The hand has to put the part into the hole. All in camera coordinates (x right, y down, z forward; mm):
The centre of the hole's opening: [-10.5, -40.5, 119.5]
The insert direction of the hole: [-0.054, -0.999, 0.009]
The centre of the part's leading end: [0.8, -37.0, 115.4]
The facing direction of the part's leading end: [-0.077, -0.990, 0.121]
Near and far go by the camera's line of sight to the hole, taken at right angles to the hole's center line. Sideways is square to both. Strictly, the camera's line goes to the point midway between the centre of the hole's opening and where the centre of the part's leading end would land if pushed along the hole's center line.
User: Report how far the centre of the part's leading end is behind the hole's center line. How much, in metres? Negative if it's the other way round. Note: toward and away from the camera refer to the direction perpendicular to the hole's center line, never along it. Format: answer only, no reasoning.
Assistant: -0.004
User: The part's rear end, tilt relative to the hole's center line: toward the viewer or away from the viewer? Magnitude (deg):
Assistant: 6° toward
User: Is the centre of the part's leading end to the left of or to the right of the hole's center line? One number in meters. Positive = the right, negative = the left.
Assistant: 0.011
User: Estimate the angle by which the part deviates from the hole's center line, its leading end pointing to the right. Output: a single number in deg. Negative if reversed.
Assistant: -1
